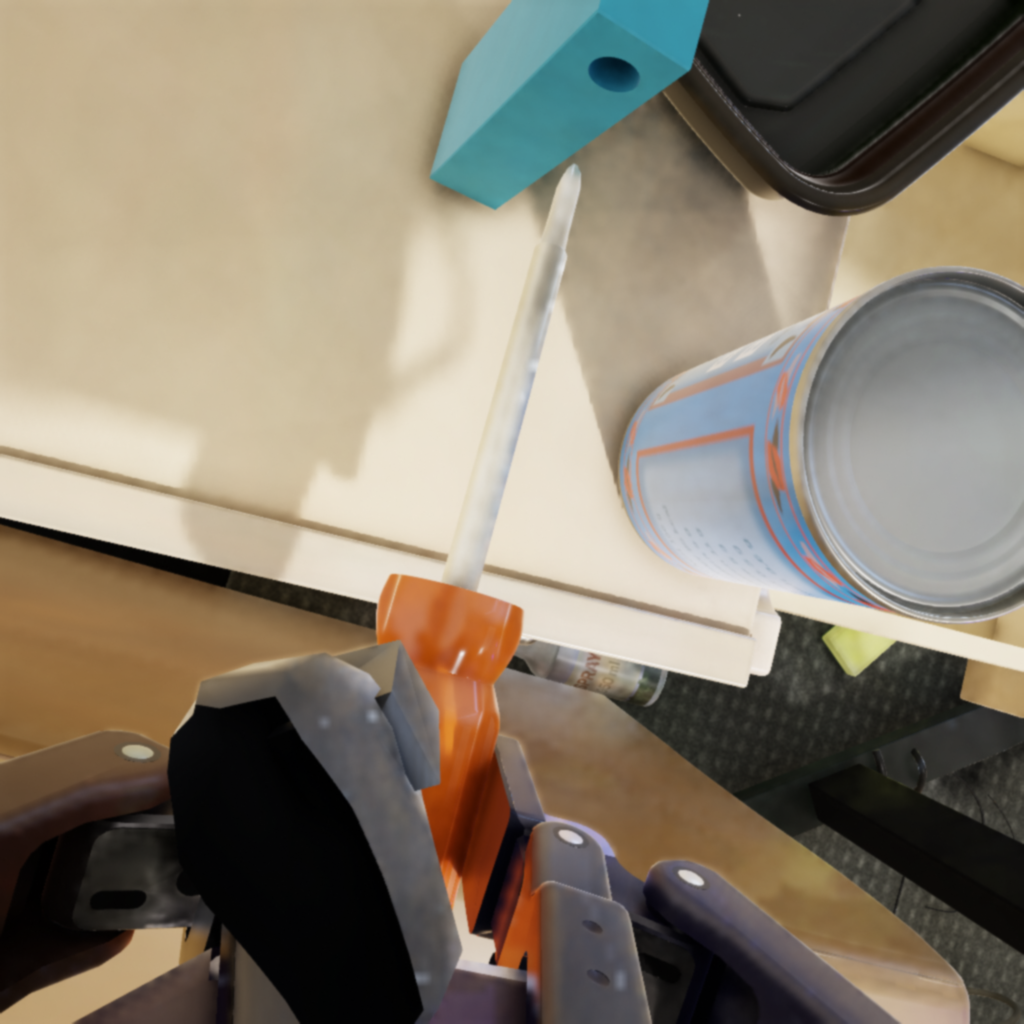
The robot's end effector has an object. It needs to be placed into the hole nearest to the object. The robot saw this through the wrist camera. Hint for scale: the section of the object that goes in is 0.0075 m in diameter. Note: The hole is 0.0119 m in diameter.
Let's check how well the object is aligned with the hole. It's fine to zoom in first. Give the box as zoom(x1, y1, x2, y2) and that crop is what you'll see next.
zoom(500, 0, 790, 290)
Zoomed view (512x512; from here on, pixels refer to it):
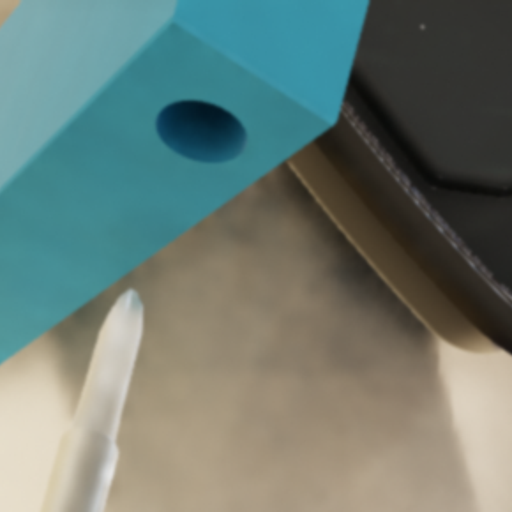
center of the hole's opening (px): (201, 132)
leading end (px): (132, 291)
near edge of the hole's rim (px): (209, 103)
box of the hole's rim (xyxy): [155, 100, 247, 163]
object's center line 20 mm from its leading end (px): (94, 429)
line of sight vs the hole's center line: 57 degrees
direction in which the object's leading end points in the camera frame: [0.25, -0.95, 0.20]
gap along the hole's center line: 21 mm
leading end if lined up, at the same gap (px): (159, 286)
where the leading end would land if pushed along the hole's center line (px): (173, 140)
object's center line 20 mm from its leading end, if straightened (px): (91, 439)
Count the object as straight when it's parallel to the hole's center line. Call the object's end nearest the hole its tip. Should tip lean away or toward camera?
toward
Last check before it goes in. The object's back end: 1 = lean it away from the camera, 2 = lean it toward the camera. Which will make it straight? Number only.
1
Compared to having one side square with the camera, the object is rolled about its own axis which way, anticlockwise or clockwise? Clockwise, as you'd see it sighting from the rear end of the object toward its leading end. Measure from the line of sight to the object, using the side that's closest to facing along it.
clockwise
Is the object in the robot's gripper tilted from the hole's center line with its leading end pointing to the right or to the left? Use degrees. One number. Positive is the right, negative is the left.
0
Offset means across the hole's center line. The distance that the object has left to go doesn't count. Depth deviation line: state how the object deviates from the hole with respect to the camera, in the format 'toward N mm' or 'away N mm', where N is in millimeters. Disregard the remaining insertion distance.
away 3 mm
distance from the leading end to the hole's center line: 4 mm
